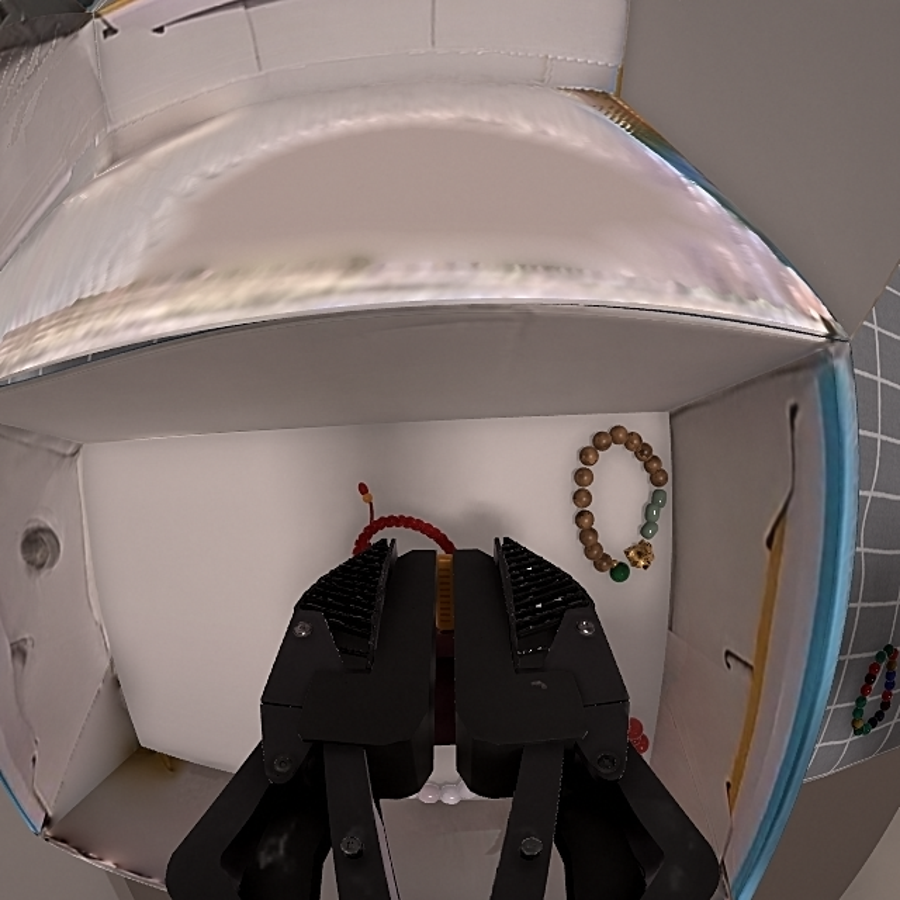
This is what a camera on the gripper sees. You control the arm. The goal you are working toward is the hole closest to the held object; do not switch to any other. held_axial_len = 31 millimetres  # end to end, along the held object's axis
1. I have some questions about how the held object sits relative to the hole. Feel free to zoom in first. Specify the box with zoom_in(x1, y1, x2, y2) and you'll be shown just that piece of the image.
zoom_in(360, 530, 510, 680)
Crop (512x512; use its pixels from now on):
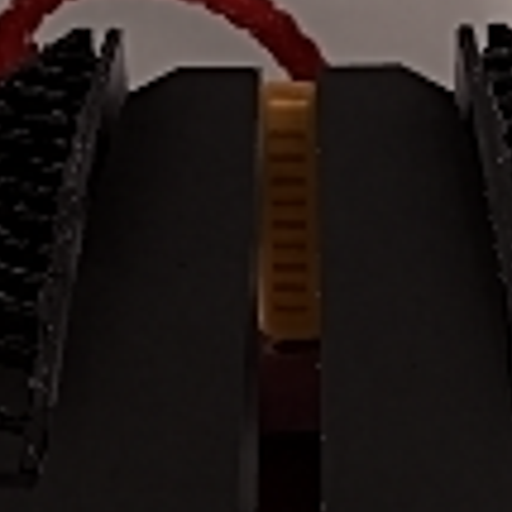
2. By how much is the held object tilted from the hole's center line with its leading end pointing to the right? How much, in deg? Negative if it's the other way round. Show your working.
Leading end at x=293, y=335
30 mm back along its center line: x=287, y=88
If it were straight, that would be at x=264, y=72
The difference has a component of 20.8 px to the right
At about 9.54 px/mm, that's 20.8 / 9.54 = 2.2 mm
Its tail end leans asin(2.2 / 30) = 4° that way, so its leading end points to the left
=> -4
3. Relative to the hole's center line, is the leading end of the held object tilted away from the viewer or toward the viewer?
away
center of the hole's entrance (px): x=309, y=344
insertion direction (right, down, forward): [0.10, 0.99, -0.06]
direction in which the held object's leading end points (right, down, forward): [0.02, 0.99, 0.15]
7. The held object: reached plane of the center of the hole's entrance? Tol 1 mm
yes
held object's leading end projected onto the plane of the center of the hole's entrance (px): x=294, y=340
